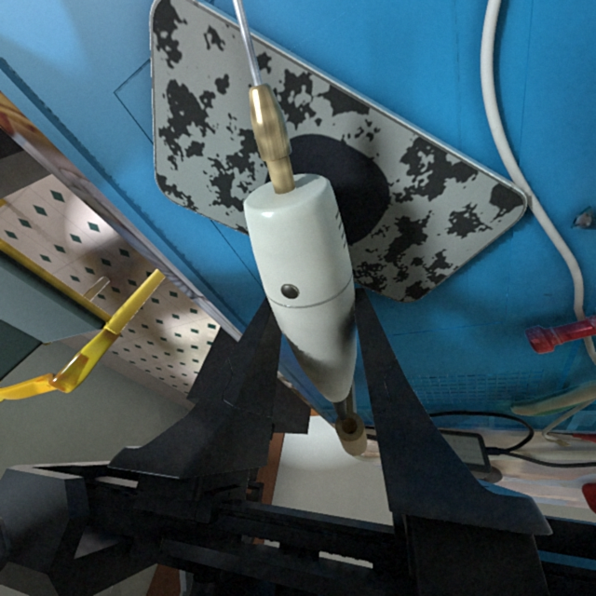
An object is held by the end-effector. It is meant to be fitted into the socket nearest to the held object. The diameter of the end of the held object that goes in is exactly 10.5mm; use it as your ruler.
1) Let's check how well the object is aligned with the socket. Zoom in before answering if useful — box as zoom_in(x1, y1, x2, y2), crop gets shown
zoom_in(290, 370, 390, 470)
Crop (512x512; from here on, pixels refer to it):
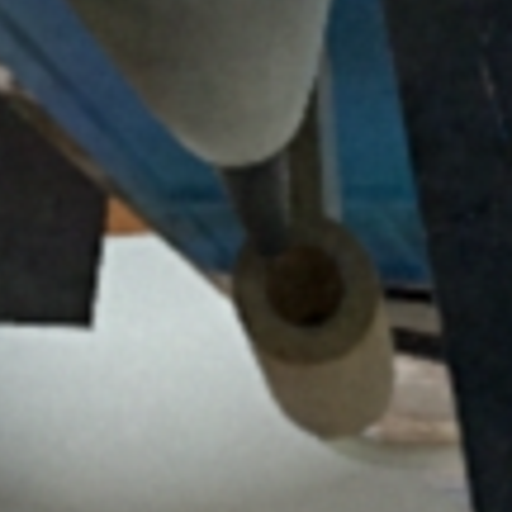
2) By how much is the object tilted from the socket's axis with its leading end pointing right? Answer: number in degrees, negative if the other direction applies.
-2
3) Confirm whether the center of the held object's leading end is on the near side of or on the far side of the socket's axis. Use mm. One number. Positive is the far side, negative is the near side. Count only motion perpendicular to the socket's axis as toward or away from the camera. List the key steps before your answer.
Leading end at (268, 236), socket at (303, 285)
Gap along the axis ≈ 2.1 mm
Pushed straight in, it lands at (270, 241)
Its miss has a component of 51.6 px to the far side
Scale that way ≈ 7.31 px/mm
Offset = 51.6 / 7.31 = 7.1 mm
=> 7.1
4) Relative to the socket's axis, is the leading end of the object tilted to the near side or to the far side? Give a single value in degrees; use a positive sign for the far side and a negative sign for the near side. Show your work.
If it were straight, the object would be seen about 21° from end-on
It's seen about 23° from end-on
Its tail end leans 23 - 21 = 2° to the far side, so its leading end points to the near side
=> -2
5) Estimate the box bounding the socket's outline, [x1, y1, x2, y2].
[262, 243, 344, 329]
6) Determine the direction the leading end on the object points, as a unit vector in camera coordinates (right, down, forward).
[0.22, 0.72, 0.65]
